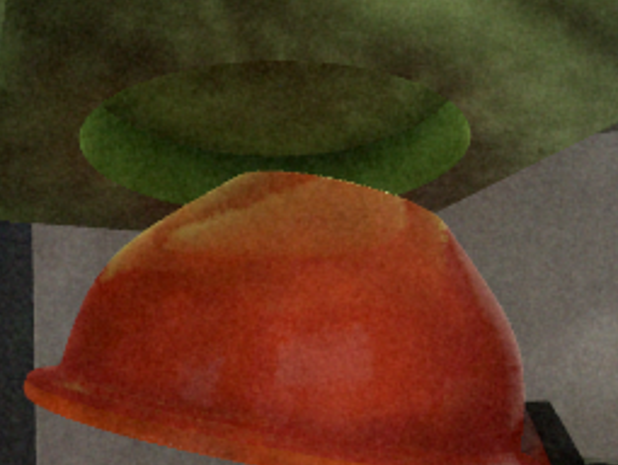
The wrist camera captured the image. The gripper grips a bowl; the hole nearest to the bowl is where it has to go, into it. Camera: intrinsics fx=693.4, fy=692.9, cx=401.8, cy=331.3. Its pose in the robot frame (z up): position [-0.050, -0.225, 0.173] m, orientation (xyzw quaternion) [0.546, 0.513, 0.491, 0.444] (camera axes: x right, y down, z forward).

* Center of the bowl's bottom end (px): (341, 207)
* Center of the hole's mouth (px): (284, 156)
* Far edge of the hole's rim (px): (293, 212)
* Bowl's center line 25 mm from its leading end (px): (319, 314)
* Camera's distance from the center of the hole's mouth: 15.6 cm
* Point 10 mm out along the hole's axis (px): (287, 201)
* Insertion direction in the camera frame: [-0.08, -0.99, 0.12]
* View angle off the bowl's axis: 77.3 deg
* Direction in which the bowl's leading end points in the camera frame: [0.19, -0.98, 0.07]
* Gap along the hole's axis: 9.2 mm
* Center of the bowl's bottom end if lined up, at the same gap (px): (287, 197)
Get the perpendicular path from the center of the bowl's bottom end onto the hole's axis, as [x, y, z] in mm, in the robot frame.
[-9.6, -10.9, 0.0]
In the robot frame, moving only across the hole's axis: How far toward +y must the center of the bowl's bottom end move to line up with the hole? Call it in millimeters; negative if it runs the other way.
-10.9
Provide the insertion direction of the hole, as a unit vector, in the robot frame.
[0.00, 0.00, -1.00]
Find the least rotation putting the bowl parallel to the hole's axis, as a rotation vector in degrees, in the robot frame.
[-16, -3, 0]
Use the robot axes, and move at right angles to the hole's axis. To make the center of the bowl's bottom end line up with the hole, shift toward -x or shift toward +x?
-x
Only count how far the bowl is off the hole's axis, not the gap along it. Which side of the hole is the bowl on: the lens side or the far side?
the far side
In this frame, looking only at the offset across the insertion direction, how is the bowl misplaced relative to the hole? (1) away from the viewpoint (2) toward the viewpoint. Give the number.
1
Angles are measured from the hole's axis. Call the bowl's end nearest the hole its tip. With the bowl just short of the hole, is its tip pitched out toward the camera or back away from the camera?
Out toward the camera
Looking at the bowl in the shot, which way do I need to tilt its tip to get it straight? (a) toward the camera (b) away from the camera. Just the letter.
b
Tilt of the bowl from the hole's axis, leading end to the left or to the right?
Right
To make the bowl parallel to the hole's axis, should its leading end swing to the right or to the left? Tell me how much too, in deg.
Left, 15.3 deg
